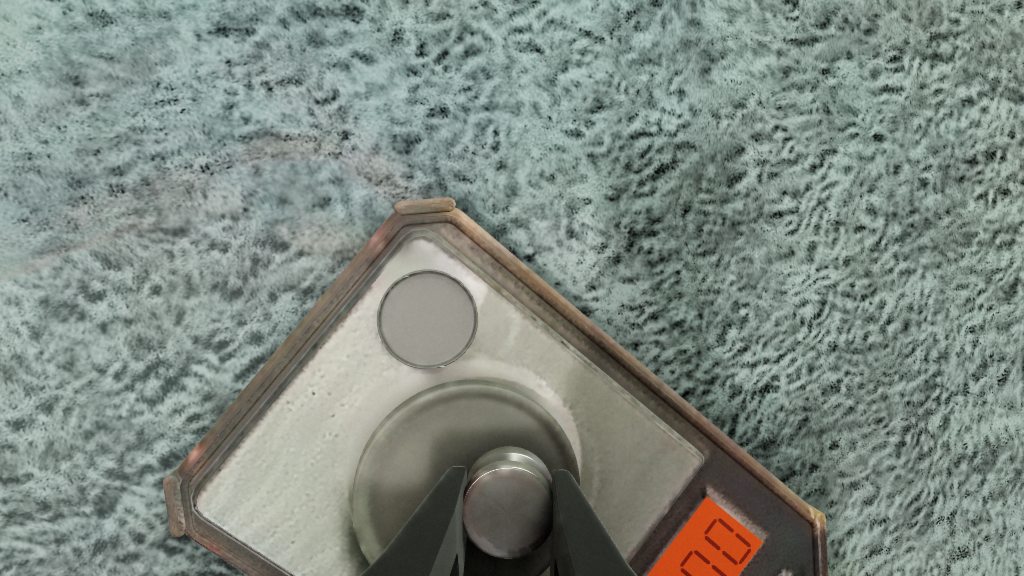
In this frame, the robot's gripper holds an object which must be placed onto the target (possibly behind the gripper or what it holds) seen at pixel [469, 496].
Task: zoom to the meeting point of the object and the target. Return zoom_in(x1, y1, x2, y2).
zoom_in(260, 116, 720, 576)
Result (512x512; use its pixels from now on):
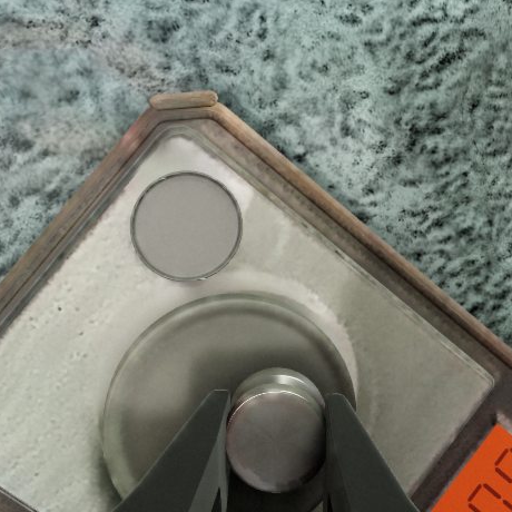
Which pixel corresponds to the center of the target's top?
(233, 423)
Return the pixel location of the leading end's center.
(277, 414)
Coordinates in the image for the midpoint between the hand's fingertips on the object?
(277, 419)
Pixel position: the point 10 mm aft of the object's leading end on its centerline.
(275, 439)
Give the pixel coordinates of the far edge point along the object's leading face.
(292, 459)
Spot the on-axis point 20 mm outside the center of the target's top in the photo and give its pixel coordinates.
(248, 481)
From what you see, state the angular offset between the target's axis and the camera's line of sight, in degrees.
25°
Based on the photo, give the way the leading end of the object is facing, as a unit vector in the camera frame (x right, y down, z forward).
[0.02, -0.05, 1.00]
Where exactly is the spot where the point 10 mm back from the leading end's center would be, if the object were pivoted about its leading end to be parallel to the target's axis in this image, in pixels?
(289, 440)
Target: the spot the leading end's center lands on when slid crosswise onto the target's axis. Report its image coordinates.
(235, 432)
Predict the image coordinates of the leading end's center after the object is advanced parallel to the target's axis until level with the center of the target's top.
(274, 406)
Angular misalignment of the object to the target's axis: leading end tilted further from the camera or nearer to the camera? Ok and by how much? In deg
further, 5°
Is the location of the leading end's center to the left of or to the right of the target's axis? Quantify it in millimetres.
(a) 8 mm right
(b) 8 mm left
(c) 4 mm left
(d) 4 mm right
a
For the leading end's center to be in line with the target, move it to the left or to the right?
left
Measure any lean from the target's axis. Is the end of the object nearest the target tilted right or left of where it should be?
right
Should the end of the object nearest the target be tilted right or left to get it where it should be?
left
